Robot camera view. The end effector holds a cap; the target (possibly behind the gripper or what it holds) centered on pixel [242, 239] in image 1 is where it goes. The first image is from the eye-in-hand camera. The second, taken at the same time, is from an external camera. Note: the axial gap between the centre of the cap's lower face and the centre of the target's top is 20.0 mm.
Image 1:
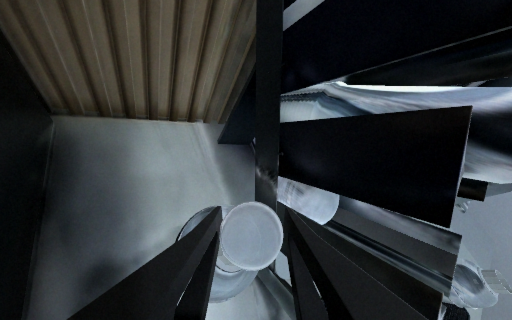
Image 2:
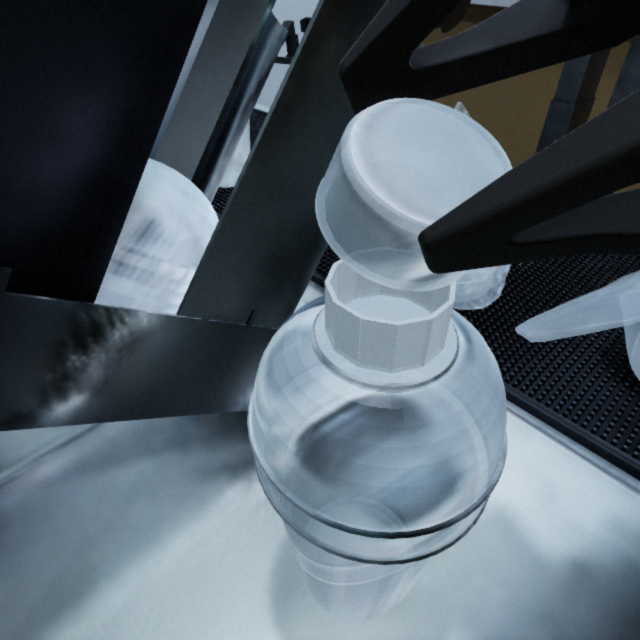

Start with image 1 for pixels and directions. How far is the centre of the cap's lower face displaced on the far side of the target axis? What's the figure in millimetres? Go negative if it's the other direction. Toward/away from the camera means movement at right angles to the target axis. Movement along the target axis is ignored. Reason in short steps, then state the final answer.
Image 1: leading end at (252, 235), target at (242, 239)
Image 2: leading end at (398, 217), target at (390, 281)
Let g be the gap along the axis, d the offset away from image 1's camera, and s the offset downward in image 1
s ≈ 0.0 mm
In image 1 it looks 7.8 mm out along the axis: 0.41 g + 0.91 d = 7.8
In image 2 it looks 16.1 mm out along the axis: 0.81 g + 0.36 d + 0.46 s = 16.1
Solving: g = 20.1 mm, d = -0.5 mm
So: -0.5

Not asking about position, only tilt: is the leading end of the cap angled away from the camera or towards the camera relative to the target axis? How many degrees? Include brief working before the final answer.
Leading end at (252, 235)
20 mm back along its center line: (253, 231)
If it were straight, that would be at (266, 230)
The difference has a component of 11.5 px towards the camera
At about 1.4 px/mm, that's 11.5 / 1.4 = 8.2 mm
Its back end leans asin(8.2 / 20) = 24° that way, so its leading end points away from the camera
So: Away, 24 degrees

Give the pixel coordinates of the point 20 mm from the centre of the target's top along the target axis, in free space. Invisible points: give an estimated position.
(252, 235)

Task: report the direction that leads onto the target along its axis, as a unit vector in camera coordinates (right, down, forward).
[-0.46, 0.50, 0.74]

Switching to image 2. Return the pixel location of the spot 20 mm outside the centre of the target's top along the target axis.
(397, 216)

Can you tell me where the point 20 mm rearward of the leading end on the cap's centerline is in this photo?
(431, 155)

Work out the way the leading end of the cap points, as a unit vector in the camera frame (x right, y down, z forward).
[-0.19, 0.45, 0.87]

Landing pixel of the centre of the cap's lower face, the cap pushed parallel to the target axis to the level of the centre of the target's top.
(391, 282)

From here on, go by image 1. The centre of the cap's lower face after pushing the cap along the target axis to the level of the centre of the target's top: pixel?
(241, 239)
